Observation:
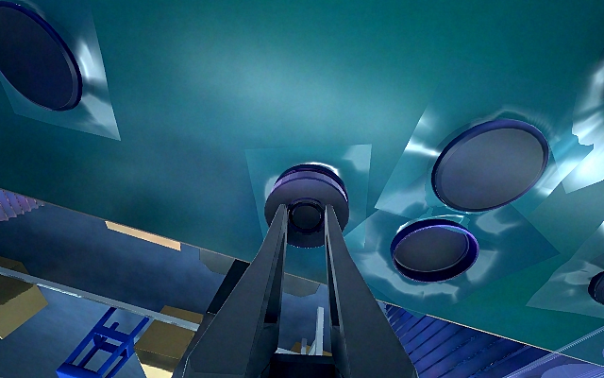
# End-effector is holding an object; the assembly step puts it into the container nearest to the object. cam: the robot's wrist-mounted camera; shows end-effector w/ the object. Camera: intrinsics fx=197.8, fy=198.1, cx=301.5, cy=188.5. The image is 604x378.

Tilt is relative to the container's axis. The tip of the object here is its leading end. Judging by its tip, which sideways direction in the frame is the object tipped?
Left
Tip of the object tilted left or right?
Left
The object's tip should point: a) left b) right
b
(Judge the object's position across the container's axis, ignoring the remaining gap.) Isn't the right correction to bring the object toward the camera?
No
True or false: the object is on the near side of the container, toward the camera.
True
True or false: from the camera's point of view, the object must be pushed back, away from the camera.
True
